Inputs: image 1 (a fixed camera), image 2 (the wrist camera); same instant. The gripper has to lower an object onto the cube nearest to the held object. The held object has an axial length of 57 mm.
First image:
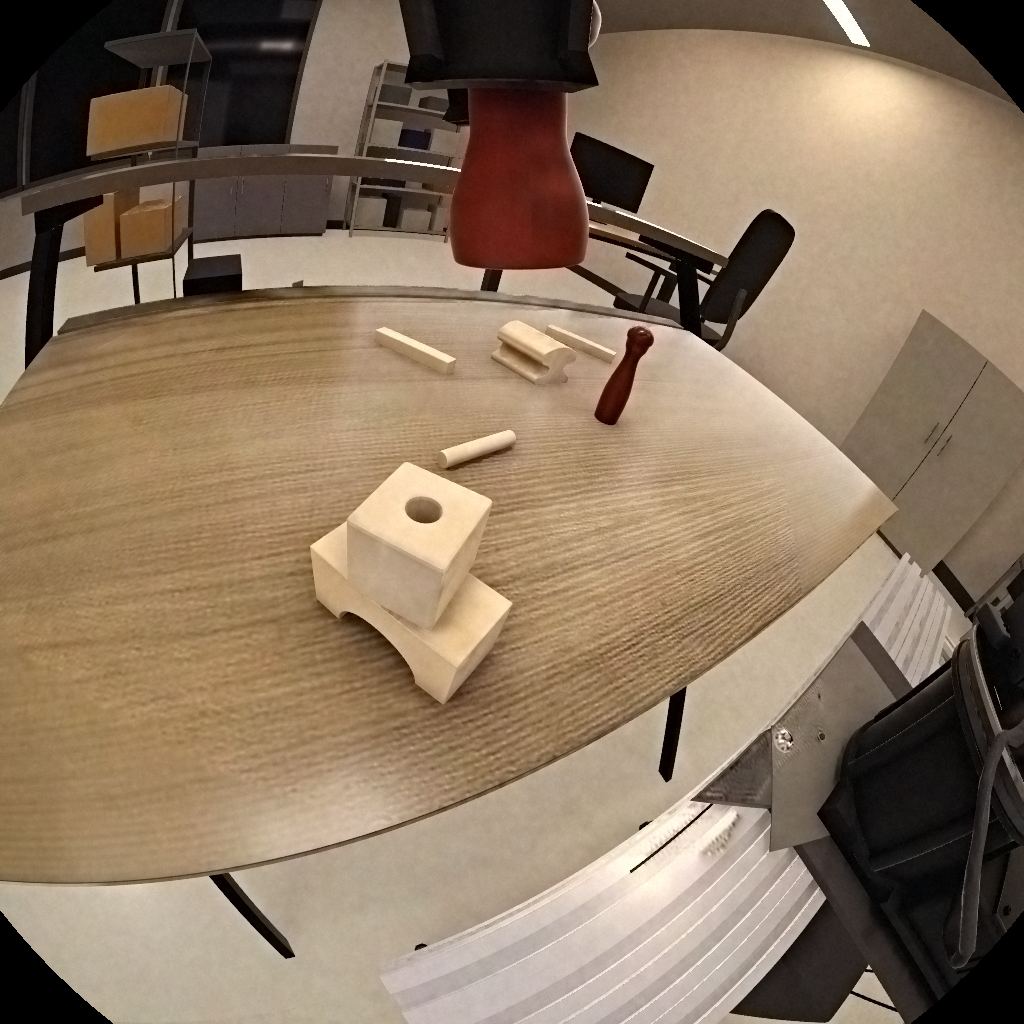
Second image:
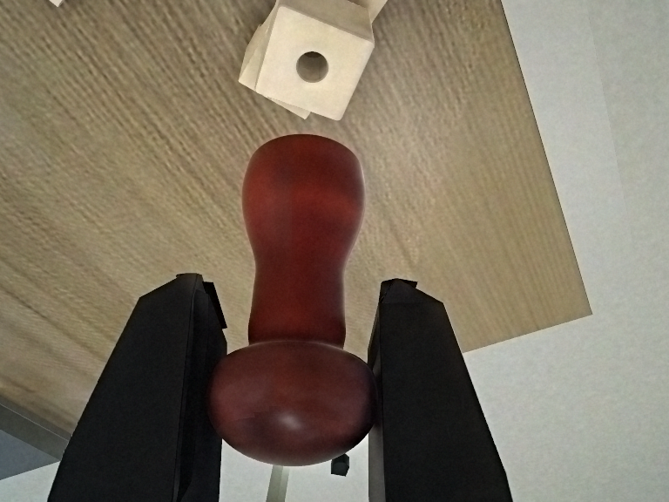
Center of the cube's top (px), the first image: (423, 508)
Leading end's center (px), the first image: (519, 259)
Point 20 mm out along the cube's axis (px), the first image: (434, 446)
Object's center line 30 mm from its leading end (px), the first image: (517, 103)
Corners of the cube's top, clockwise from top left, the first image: (343, 518), (406, 457), (495, 498), (445, 571)
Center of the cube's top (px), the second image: (312, 68)
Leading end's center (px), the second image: (305, 171)
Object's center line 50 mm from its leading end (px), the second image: (292, 416)
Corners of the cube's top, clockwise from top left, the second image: (279, 4), (377, 43), (340, 123), (251, 92)
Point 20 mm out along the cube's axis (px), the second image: (311, 100)
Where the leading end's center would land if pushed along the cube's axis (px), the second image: (310, 43)
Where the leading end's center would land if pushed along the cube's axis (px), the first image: (453, 512)
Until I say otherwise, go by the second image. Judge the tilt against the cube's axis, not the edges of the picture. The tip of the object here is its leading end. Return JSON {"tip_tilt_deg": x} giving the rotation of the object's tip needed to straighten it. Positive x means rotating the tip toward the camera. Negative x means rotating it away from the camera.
{"tip_tilt_deg": -16}
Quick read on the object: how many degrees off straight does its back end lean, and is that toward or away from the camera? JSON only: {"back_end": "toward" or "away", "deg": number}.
{"back_end": "away", "deg": 16}
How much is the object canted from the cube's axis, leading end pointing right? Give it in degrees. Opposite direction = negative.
1
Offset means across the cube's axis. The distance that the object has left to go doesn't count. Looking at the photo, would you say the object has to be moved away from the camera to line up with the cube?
Yes
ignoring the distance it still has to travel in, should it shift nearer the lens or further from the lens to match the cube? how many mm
further from the lens, 8 mm
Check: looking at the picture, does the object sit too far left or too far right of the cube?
Too far left
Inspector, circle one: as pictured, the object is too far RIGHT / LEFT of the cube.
Left
